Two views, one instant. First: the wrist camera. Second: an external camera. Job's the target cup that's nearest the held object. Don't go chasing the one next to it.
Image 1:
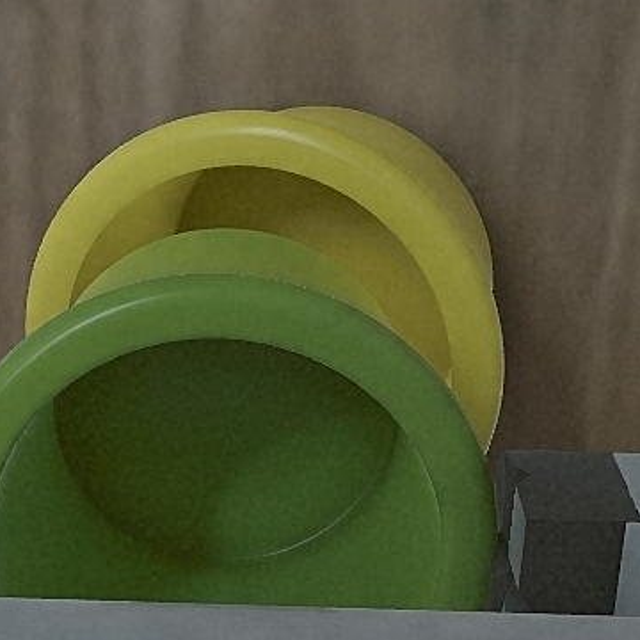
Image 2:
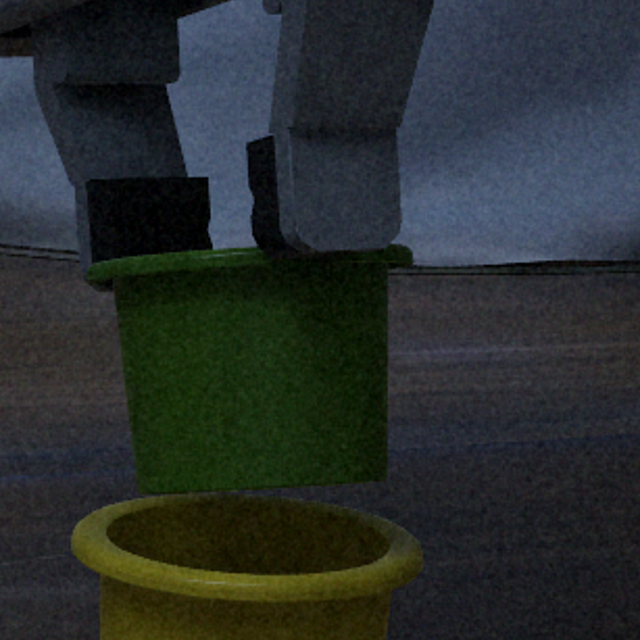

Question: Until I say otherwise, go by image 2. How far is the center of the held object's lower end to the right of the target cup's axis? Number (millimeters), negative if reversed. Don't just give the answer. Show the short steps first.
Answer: Leading end at (262, 487), target cup at (248, 534)
Gap along the axis ≈ 7.7 mm
Pushed straight in, it lands at (260, 535)
Its miss has a component of 12.0 px right
Scale that way ≈ 6.39 px/mm
Offset = 12.0 / 6.39 = 1.9 mm
Final answer: 1.9
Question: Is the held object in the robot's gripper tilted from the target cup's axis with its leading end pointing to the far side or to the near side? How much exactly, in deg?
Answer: 13 degrees to the near side
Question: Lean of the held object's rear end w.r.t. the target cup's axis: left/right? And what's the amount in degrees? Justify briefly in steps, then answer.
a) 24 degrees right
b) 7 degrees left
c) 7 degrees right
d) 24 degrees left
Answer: Leading end at (262, 487)
30 mm back along its center line: (251, 296)
If it were straight, that would be at (273, 299)
The difference has a component of 21.7 px left
At about 6.43 px/mm, that's 21.7 / 6.43 = 3.4 mm
Its rear end leans asin(3.4 / 30) = 7° that way, so its leading end points right
Final answer: b
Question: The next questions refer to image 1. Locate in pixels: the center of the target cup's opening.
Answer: (253, 364)
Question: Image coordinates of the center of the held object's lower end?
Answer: (227, 402)
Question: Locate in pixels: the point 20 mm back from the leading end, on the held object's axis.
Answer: (221, 478)
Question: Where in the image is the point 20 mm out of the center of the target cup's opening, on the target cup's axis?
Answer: (200, 429)
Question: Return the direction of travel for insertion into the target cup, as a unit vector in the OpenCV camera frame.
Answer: [0.25, -0.40, 0.89]
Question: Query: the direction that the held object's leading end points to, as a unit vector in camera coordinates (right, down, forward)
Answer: [-0.01, -0.42, 0.91]
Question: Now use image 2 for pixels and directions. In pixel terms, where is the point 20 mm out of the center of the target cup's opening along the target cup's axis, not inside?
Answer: (254, 410)
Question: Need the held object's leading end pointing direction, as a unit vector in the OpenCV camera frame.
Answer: [0.06, 1.00, -0.03]
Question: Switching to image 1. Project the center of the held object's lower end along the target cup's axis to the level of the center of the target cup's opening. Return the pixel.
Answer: (247, 378)
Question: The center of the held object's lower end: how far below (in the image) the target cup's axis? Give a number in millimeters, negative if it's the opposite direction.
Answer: 1.8
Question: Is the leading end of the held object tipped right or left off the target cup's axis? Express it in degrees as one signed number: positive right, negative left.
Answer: -15
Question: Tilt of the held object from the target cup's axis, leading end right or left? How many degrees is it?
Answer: 15 degrees left
